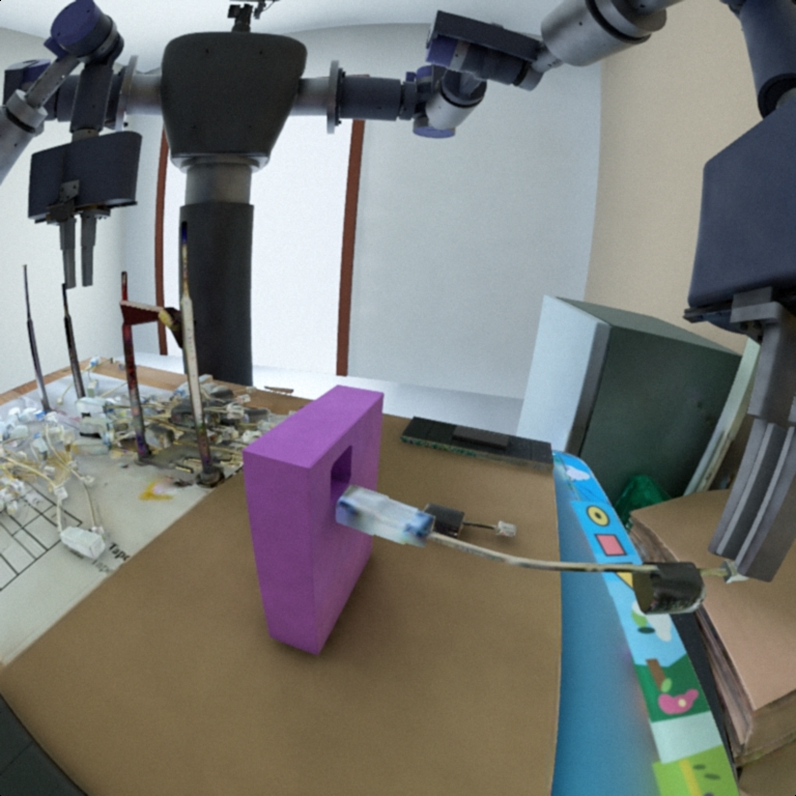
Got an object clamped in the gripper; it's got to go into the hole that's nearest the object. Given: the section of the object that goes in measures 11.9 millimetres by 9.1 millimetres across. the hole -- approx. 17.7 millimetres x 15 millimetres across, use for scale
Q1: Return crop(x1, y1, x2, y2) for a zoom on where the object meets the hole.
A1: crop(280, 380, 490, 590)
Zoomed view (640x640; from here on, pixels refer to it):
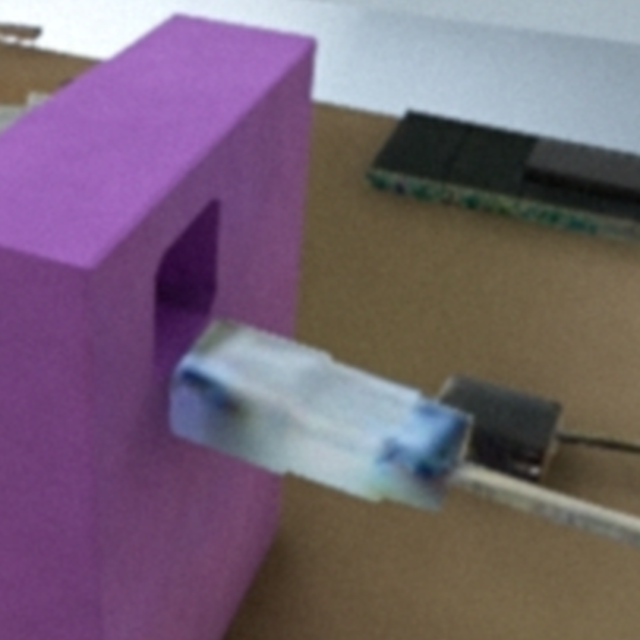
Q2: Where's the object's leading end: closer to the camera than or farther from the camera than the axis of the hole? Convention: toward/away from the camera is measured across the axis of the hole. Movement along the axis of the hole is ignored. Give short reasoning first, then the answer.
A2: Leading end at (192, 373), hole at (187, 287)
Gap along the axis ≈ 1.3 mm
Pushed straight in, it lands at (180, 370)
Its miss has a component of 12.6 px farther from the camera
Scale that way ≈ 2.92 px/mm
Offset = 12.6 / 2.92 = 4.3 mm
So: Farther
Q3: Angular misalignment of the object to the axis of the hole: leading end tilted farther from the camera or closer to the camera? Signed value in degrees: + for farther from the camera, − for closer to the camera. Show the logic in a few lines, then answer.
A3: If it were straight, the object would be seen about 73° from end-on
It's seen about 71° from end-on
Its back end leans 73 - 71 = 2° closer to the camera, so its leading end points farther from the camera
So: +2
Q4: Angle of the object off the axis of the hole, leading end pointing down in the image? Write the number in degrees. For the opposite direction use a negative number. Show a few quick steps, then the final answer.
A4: Leading end at (192, 373)
30 mm back along its center line: (465, 457)
If it were straight, that would be at (471, 438)
The difference has a component of 19.7 px down in the image
At about 9.86 px/mm, that's 19.7 / 9.86 = 2.0 mm
Its back end leans asin(2.0 / 30) = 4° that way, so its leading end points up in the image
So: -4
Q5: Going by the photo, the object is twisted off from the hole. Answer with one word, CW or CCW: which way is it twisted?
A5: CCW
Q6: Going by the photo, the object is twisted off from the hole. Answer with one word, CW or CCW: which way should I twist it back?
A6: CW
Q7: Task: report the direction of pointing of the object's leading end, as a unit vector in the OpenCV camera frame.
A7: [-0.94, -0.22, 0.26]
